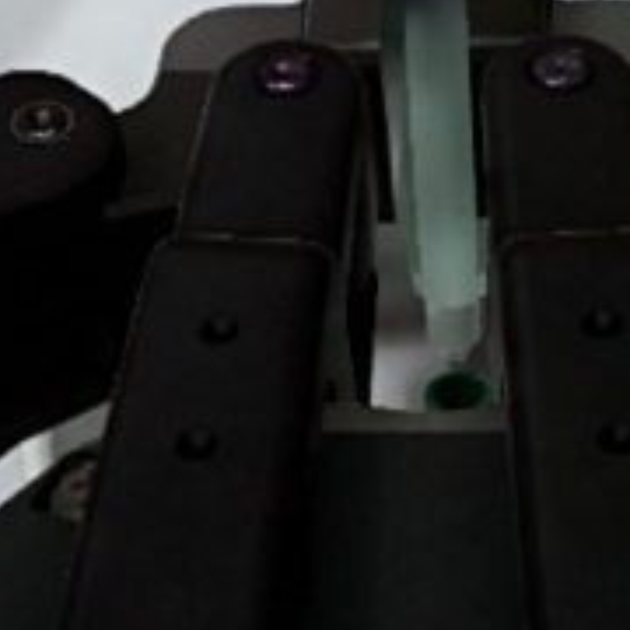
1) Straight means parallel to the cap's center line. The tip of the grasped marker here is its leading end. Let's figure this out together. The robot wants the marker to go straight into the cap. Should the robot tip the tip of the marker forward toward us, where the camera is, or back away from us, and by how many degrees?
Forward toward us, 8 degrees.
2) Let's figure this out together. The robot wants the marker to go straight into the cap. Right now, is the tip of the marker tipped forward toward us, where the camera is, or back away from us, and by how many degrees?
Back away from us, 8 degrees.
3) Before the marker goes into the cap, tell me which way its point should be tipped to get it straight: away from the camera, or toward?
Toward
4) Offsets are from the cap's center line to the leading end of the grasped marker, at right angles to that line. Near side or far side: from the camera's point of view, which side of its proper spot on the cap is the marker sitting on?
Near side
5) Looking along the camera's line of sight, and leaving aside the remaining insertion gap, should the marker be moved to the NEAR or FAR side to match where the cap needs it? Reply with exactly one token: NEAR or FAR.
FAR
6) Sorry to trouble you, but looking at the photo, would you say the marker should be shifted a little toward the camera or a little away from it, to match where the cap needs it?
away
